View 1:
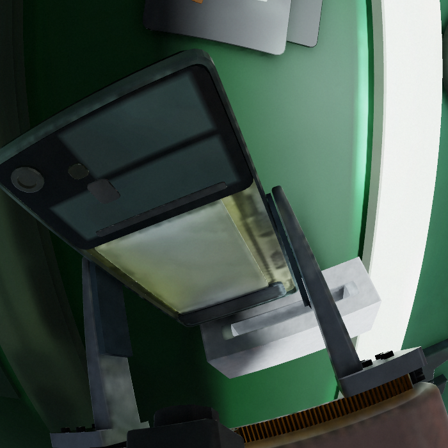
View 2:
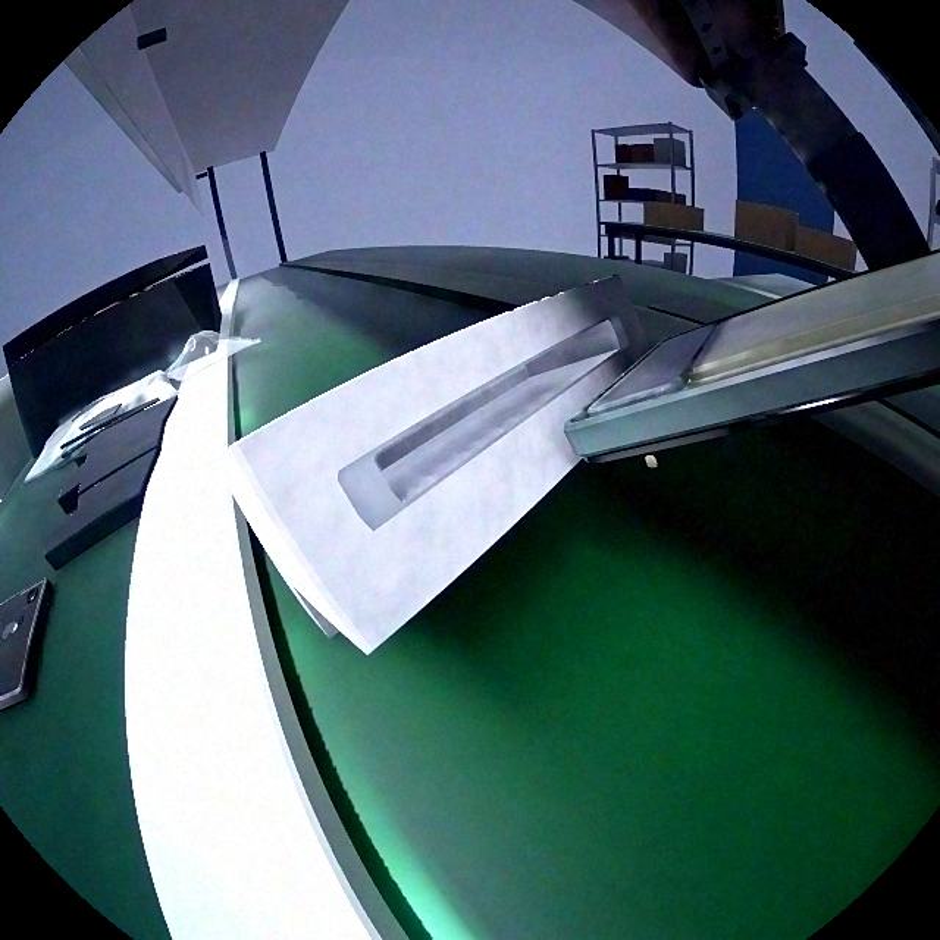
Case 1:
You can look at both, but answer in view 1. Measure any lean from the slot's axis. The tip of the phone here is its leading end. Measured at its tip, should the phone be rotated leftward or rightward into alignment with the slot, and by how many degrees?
Leftward, 4.7°
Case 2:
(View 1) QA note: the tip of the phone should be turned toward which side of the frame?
Left
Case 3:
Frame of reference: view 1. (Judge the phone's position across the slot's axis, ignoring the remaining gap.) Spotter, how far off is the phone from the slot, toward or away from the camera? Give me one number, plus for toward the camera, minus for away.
-14.9 mm
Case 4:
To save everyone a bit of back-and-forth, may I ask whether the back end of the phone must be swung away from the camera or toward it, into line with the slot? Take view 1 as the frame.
Away
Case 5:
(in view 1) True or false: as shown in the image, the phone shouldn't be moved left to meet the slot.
True
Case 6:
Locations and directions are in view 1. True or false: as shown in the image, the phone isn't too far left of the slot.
False
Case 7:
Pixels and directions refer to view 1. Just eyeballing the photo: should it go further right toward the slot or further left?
It should go further right.
